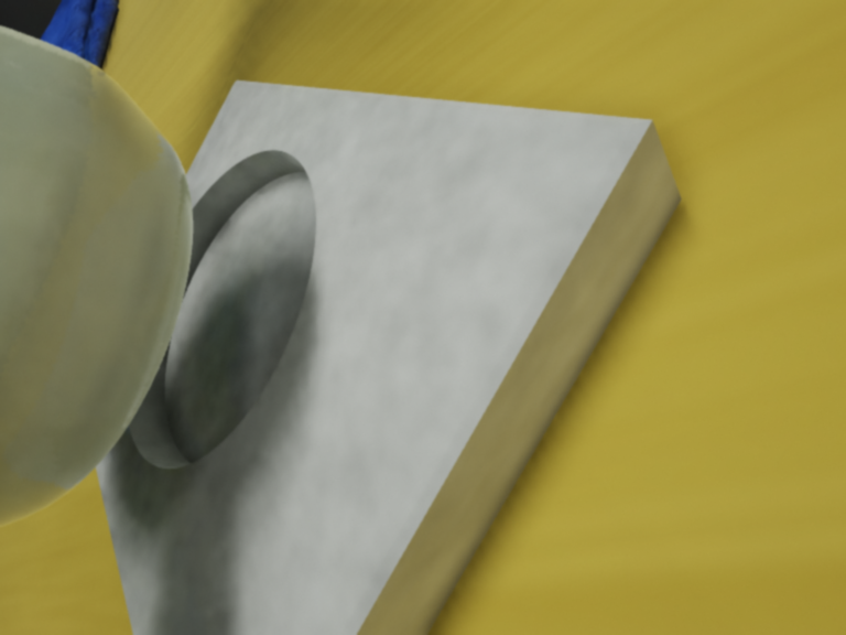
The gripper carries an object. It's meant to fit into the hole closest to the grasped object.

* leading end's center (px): (113, 317)
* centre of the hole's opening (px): (206, 296)
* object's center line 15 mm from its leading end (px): (22, 294)
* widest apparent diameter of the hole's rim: 340 px
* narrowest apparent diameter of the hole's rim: 149 px
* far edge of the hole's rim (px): (151, 283)
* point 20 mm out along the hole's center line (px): (120, 266)
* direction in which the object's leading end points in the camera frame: [0.59, 0.28, 0.76]
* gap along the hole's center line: 19.5 mm
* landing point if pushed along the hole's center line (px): (202, 341)
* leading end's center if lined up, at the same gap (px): (123, 267)
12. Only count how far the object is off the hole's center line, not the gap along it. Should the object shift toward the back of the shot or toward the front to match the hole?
Toward the back
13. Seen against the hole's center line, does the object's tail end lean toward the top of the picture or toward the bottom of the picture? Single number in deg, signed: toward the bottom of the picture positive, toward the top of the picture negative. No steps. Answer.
1
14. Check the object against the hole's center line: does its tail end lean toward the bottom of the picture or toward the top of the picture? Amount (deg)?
down, 1°
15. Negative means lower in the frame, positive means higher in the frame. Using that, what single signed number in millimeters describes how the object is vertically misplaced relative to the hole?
-10.8 mm
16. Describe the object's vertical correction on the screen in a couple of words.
Move it up
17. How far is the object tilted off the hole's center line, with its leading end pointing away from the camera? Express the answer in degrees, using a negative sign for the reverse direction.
1
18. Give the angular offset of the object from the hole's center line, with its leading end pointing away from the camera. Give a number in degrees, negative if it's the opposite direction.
1
